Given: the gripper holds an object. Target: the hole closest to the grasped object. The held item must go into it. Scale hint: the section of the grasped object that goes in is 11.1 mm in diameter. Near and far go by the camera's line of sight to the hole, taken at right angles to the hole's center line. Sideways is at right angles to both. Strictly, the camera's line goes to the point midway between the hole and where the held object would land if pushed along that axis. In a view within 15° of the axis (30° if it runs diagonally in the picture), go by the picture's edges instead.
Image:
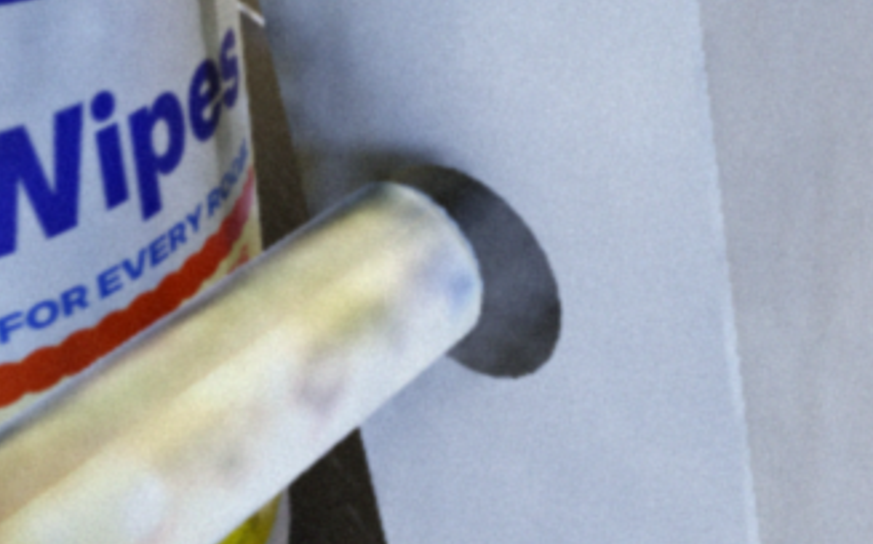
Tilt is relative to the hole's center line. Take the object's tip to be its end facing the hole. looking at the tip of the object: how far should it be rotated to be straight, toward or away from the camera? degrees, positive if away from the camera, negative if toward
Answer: +7°

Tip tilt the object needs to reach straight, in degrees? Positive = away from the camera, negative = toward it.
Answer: +7°

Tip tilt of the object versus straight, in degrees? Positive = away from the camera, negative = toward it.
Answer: -7°

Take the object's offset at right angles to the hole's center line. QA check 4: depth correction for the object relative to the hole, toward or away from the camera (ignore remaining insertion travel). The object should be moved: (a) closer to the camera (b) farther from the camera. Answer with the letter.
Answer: b

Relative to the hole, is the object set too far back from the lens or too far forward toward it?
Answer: Too far forward toward the lens, 3 mm.

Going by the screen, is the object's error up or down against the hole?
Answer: The error is up on the screen.

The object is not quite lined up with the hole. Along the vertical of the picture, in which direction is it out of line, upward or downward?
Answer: Upward
